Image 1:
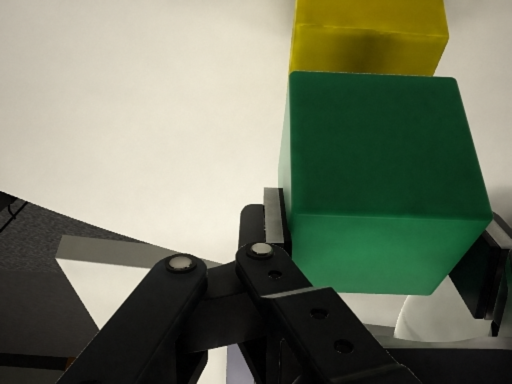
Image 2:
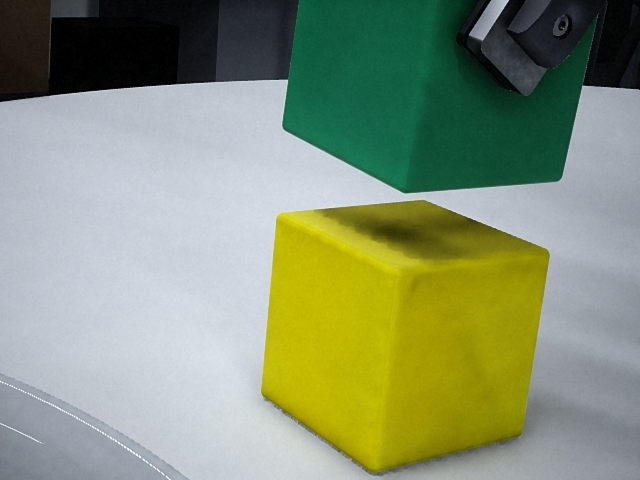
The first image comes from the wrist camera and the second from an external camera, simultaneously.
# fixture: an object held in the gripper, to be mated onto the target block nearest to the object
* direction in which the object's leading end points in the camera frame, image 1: [0.02, -0.83, 0.55]
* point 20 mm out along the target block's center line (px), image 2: [421, 150]
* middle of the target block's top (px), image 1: [357, 86]
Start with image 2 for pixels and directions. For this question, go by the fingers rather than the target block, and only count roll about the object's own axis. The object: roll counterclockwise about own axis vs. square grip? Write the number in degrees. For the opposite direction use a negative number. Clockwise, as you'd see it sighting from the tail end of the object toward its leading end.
-1
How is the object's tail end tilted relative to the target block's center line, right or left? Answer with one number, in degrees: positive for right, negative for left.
3
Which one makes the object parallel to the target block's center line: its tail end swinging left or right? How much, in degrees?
left, 3°
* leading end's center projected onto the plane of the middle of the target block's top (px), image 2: [410, 229]
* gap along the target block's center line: 18.3 mm
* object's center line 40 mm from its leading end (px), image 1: [369, 230]
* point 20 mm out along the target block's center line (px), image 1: [358, 129]
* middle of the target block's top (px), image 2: [411, 229]
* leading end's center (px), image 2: [419, 156]
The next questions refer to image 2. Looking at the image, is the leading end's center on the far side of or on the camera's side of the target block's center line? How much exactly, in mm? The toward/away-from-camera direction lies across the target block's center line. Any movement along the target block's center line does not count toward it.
far side, 0.2 mm
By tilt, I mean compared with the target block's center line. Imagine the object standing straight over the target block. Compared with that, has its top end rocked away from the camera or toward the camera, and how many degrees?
Toward the camera, 3 degrees.
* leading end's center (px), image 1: [357, 126]
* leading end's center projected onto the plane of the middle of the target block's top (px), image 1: [356, 86]
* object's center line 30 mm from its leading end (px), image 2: [440, 34]
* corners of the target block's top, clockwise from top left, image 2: [273, 211], [424, 197], [554, 249], [396, 270]
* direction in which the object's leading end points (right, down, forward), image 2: [-0.14, 0.93, 0.33]
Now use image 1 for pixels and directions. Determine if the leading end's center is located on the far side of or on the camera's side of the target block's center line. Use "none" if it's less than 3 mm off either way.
none
